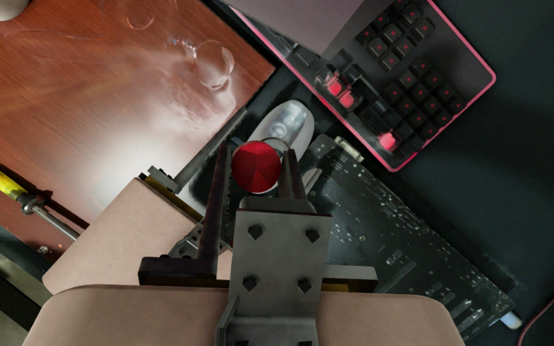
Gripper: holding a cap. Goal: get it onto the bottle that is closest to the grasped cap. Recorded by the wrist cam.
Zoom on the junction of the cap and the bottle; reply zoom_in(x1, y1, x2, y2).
zoom_in(190, 80, 310, 200)
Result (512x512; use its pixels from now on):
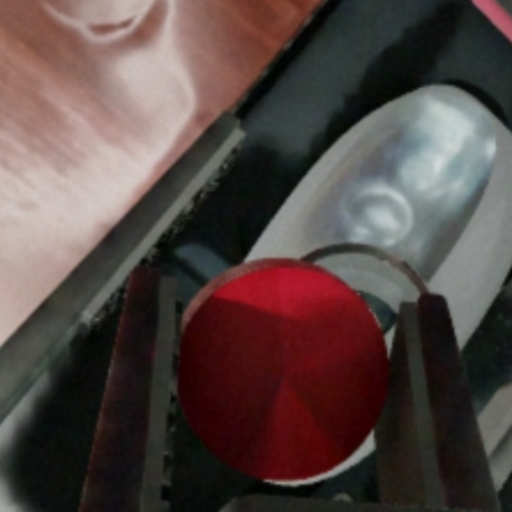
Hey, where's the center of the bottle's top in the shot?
[346, 351]
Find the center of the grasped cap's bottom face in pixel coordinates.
[276, 360]
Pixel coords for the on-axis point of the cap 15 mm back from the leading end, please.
[283, 373]
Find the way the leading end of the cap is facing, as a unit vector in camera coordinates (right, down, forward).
[-0.12, -0.14, 0.98]
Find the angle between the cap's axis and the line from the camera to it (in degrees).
8°
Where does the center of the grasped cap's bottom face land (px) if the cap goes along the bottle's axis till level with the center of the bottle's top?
[280, 353]
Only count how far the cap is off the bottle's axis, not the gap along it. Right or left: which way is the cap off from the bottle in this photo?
It's off to the left.
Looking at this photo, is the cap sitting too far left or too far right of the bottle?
It's sitting too far left.
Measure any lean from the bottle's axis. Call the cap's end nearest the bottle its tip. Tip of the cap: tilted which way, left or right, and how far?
8° to the left
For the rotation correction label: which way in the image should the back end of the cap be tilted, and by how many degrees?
Left, 8°
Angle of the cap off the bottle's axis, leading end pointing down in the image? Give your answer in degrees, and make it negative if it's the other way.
4
